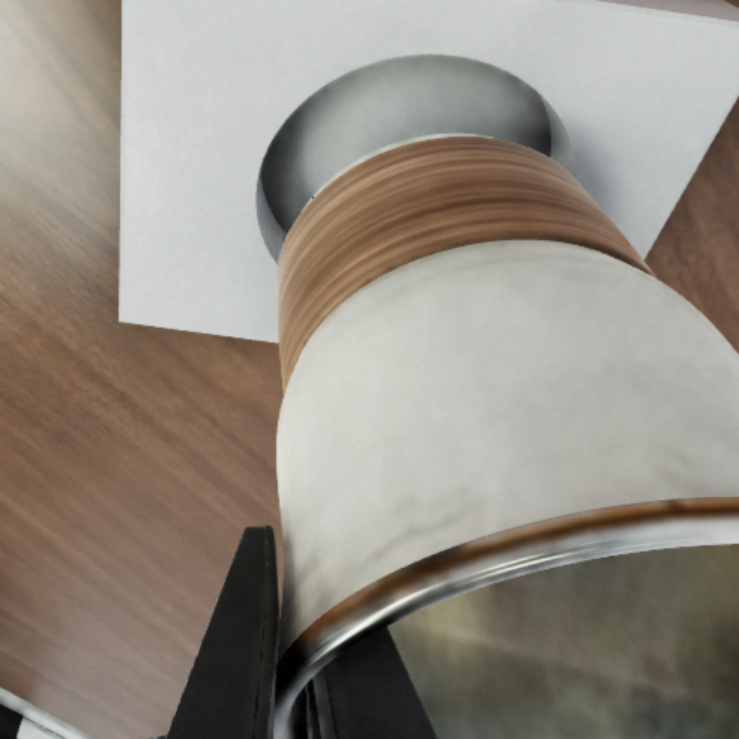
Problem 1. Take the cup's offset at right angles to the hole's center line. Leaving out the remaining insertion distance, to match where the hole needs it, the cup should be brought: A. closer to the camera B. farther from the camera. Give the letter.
A
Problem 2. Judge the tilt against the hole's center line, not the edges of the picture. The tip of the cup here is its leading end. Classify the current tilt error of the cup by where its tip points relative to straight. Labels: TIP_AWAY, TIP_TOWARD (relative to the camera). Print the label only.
TIP_TOWARD
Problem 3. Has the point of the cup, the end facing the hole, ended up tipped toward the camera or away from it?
Toward the camera
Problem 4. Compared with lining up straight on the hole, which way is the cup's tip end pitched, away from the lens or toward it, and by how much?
Toward the lens, 2.6°
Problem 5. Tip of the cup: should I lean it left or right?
Right.
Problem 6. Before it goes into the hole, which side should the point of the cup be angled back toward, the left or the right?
It should be angled back toward the right.
